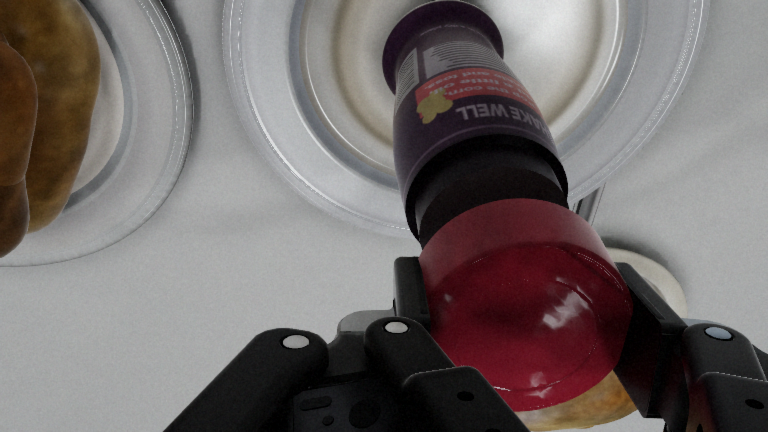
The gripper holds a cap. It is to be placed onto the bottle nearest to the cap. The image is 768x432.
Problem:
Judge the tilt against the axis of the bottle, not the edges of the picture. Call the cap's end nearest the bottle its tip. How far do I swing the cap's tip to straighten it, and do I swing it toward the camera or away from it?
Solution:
10°, toward the camera
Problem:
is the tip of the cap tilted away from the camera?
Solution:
yes
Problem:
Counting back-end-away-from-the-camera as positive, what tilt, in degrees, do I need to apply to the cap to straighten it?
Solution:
10 degrees
